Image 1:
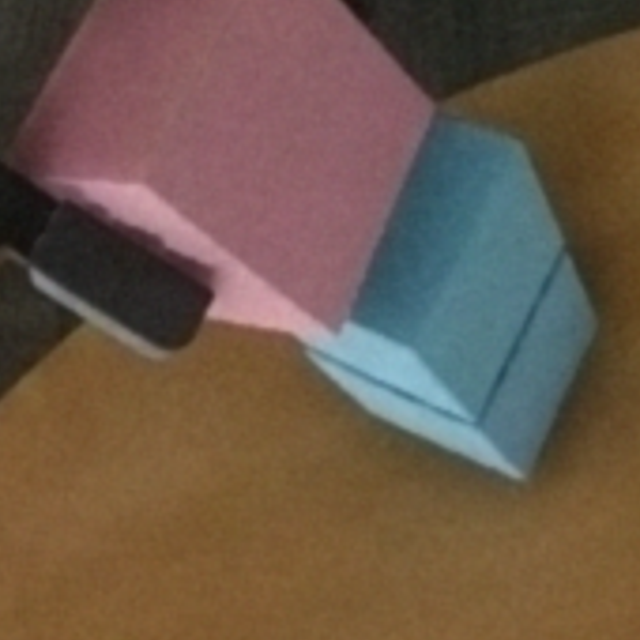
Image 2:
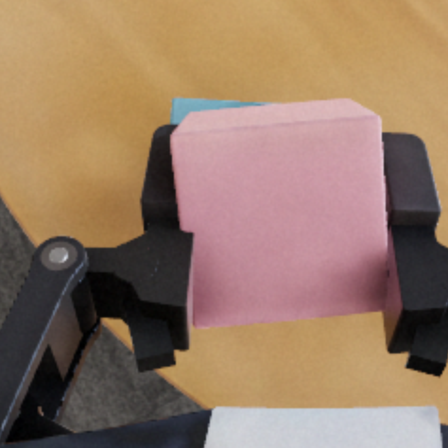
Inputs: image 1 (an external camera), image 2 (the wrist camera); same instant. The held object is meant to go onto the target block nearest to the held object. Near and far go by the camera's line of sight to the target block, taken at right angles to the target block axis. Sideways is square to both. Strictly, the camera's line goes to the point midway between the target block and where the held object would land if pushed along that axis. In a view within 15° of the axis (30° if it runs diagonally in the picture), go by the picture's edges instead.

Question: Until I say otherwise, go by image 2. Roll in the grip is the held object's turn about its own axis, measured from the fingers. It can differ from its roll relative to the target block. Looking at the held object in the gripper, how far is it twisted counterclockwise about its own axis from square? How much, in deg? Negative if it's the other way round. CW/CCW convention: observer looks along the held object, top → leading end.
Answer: 8
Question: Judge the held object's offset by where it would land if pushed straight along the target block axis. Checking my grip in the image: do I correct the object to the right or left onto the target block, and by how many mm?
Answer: Left, 6.7 mm
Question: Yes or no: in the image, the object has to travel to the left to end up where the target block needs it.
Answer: Yes
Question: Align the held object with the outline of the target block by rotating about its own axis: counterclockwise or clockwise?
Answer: clockwise
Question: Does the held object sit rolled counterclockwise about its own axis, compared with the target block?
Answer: yes
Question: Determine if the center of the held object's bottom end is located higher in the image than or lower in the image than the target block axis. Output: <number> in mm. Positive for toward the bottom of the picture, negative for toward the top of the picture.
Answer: 3.0
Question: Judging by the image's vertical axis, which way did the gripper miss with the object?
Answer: Down
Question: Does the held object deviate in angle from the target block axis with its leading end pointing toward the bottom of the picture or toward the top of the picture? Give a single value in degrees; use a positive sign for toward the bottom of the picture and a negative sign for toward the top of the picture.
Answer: -20
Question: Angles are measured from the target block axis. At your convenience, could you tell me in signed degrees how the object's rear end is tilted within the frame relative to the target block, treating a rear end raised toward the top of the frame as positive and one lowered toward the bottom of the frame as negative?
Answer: -20°
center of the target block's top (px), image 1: (365,199)
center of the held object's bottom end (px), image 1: (299,212)
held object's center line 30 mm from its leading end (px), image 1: (128,57)
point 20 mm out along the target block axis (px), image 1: (308,116)
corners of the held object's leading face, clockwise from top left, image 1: (270,108), (439,105), (340,341), (173,312)
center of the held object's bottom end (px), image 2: (276,184)
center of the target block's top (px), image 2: (240,174)
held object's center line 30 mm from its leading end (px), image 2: (284,226)
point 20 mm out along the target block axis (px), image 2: (239,155)
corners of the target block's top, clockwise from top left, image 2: (171,95), (319,104), (313,255), (159,246)
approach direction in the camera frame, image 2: [-0.04, 0.16, 0.99]
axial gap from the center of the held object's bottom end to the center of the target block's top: 7.2 mm
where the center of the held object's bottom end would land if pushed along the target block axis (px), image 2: (274,189)
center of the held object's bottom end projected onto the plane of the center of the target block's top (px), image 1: (321,238)
